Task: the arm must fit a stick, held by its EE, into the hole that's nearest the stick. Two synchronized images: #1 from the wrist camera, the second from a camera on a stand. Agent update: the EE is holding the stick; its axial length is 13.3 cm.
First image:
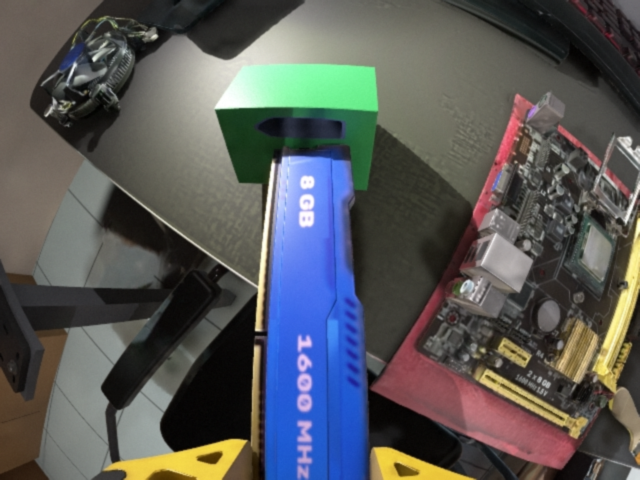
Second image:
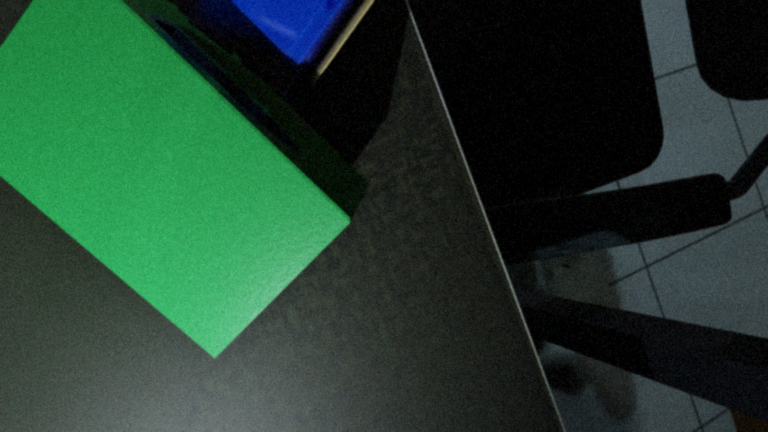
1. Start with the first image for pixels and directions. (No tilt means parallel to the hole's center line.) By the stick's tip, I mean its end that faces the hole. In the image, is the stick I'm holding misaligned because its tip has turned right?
No
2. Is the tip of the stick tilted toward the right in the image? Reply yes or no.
no
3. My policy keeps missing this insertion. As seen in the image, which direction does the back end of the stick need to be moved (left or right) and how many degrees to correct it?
Left, 7 degrees
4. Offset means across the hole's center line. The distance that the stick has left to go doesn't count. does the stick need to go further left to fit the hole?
yes
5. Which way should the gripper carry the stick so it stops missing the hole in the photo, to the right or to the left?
It should carry it to the left.
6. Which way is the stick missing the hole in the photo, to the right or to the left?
It's missing it to the right.
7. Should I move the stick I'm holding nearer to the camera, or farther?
I should move it nearer.
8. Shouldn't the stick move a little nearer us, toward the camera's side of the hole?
Yes
